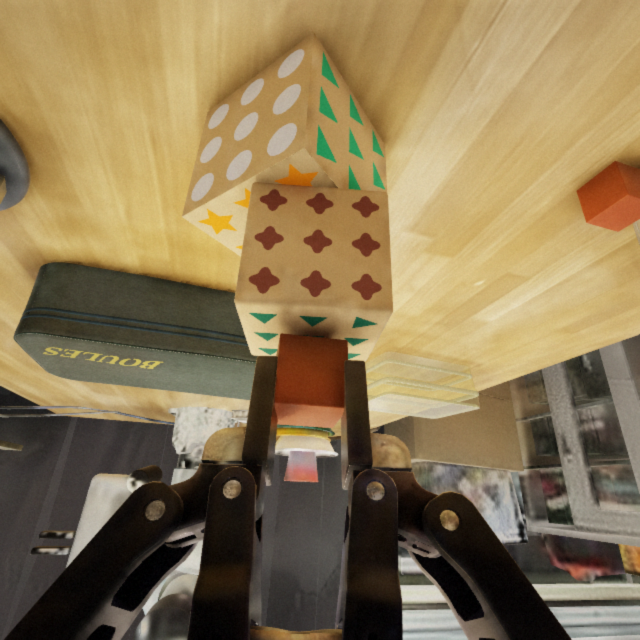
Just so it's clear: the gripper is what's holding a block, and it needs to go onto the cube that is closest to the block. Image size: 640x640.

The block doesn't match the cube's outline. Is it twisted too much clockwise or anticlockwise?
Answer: clockwise
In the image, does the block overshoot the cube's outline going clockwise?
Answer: Yes.
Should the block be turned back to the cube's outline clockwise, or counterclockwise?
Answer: counterclockwise
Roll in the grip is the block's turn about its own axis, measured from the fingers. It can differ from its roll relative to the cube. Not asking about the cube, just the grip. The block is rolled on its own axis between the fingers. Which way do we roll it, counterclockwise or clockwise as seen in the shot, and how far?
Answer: Counterclockwise, 8°
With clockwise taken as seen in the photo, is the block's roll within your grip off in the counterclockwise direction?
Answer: No
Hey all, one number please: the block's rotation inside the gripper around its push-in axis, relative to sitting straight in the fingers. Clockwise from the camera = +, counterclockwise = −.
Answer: 8°
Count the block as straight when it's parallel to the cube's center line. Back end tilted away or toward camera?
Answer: toward
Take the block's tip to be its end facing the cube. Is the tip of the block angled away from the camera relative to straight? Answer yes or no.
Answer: yes
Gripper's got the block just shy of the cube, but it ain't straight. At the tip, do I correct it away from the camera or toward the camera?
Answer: Toward
